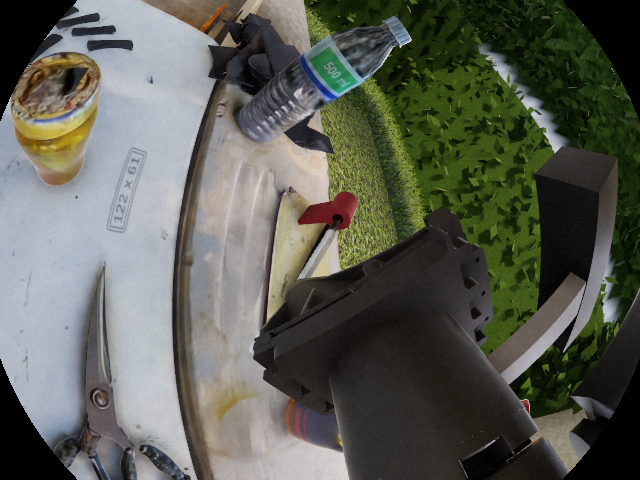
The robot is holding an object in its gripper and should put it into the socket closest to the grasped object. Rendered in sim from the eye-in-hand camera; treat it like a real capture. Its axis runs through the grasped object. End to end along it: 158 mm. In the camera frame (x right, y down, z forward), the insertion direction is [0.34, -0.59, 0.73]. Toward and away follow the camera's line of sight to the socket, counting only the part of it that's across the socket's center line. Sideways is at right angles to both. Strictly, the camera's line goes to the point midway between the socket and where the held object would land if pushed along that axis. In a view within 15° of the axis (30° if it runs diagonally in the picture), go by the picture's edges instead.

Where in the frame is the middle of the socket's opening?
(337, 218)

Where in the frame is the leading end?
(338, 220)

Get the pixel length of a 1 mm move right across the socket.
0.9

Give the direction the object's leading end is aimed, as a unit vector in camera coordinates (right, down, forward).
[0.39, -0.60, 0.70]

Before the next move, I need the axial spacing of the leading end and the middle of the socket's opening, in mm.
2.0 mm

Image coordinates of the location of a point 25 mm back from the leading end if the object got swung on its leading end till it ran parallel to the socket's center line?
(331, 234)

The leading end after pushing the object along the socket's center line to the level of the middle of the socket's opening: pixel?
(338, 219)

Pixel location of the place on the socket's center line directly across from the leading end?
(337, 219)

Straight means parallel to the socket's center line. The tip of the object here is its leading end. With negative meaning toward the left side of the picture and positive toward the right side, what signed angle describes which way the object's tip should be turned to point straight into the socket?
-2°
